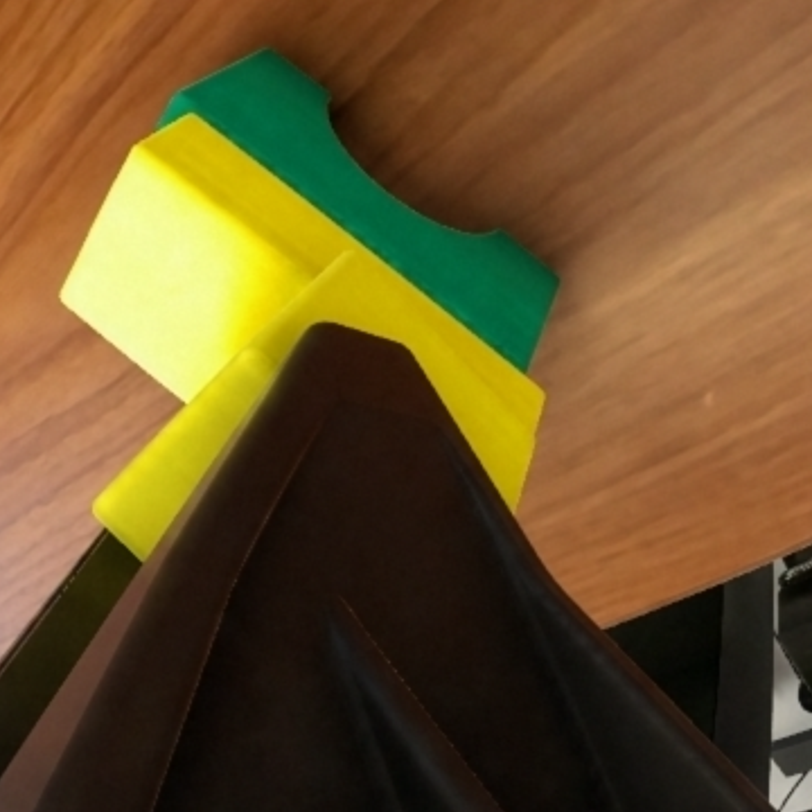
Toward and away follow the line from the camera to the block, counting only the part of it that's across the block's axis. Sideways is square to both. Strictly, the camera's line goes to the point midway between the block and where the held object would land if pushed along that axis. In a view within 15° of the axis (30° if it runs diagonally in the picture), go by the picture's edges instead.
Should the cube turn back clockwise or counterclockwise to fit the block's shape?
counterclockwise
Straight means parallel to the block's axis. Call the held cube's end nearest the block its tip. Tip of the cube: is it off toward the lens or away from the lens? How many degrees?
Away from the lens, 5.5°
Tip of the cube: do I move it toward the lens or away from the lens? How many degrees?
Toward the lens, 5.5°
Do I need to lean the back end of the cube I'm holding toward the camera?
No.
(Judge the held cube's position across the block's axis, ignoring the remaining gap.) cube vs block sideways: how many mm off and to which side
11.8 mm, right
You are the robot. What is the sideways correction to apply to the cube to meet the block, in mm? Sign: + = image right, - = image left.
-11.8 mm
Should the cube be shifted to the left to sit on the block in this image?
Yes
